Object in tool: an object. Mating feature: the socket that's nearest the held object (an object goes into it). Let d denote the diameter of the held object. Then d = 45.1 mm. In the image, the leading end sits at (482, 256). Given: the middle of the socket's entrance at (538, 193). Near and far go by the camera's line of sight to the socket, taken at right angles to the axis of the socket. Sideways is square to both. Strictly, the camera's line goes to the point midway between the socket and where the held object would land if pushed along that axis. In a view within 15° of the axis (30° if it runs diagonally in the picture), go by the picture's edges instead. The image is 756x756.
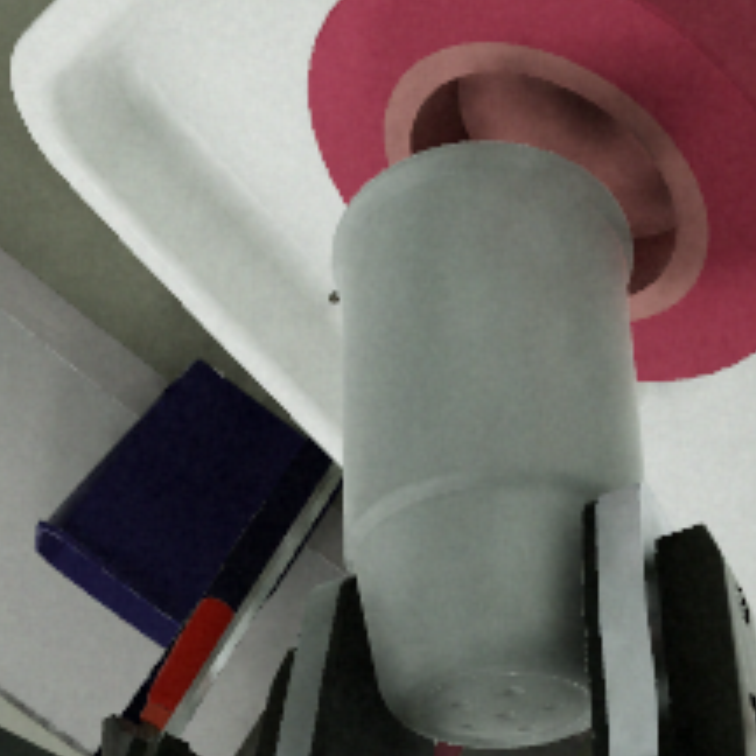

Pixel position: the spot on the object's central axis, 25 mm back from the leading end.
(489, 384)

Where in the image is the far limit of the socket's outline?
(488, 265)

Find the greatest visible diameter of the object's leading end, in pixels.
300 px

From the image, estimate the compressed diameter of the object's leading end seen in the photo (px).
217 px

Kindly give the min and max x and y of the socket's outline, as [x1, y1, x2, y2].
[410, 72, 676, 301]

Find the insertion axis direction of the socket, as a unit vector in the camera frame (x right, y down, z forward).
[0.47, -0.73, 0.49]

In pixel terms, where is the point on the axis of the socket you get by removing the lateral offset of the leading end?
(494, 259)

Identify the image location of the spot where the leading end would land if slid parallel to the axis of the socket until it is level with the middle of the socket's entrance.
(527, 191)

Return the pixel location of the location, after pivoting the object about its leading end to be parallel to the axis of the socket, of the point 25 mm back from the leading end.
(399, 376)

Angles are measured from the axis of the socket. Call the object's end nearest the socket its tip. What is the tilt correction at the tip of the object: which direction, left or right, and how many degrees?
Right, 25.1°

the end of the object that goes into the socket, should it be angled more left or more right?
right

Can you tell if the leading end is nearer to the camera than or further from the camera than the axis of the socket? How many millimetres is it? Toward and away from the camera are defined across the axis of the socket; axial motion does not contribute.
further, 1.2 mm

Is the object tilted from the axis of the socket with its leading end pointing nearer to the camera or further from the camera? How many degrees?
further, 16.3°
